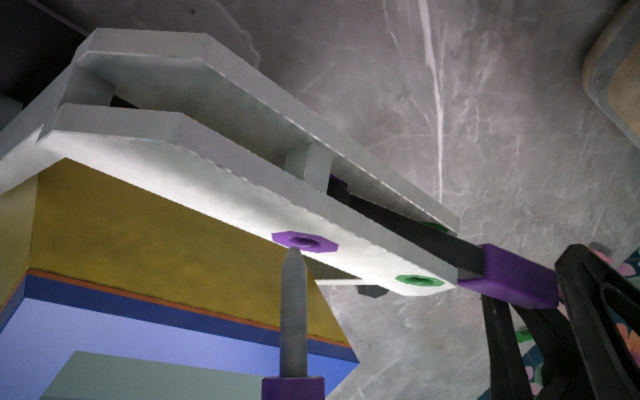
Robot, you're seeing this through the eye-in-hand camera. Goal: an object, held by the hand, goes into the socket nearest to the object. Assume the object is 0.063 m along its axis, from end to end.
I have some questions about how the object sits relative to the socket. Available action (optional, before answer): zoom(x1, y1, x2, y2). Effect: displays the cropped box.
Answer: zoom(170, 170, 390, 390)
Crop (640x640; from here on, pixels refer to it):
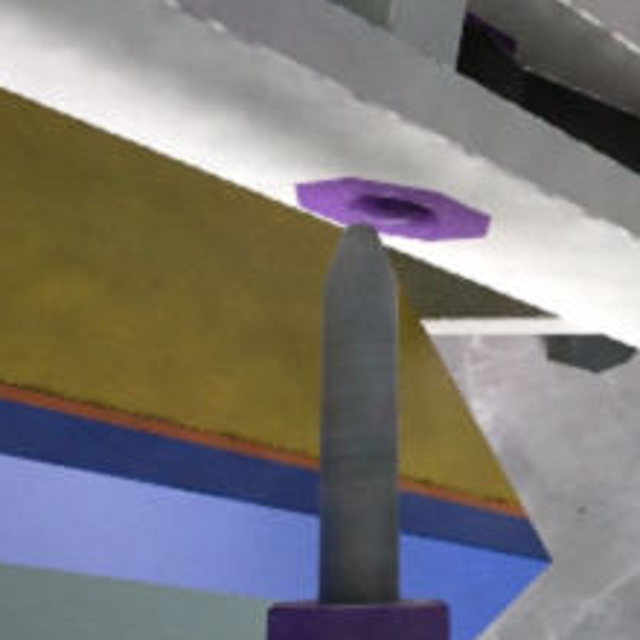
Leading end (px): (360,225)
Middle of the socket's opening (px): (392,211)
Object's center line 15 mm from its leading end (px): (359,417)
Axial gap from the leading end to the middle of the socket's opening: 3.7 mm
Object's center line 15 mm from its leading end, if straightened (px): (325,414)
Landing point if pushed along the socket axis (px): (368,181)
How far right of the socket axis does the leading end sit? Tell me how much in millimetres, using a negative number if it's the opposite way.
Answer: -2.4
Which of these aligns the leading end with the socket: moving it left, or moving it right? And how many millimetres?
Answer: 2.4 mm right
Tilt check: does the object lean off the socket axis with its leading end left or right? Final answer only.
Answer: Left
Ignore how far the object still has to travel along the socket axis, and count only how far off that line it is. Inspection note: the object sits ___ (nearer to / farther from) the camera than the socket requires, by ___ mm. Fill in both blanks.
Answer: Nearer to, 8.0 mm
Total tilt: 10°
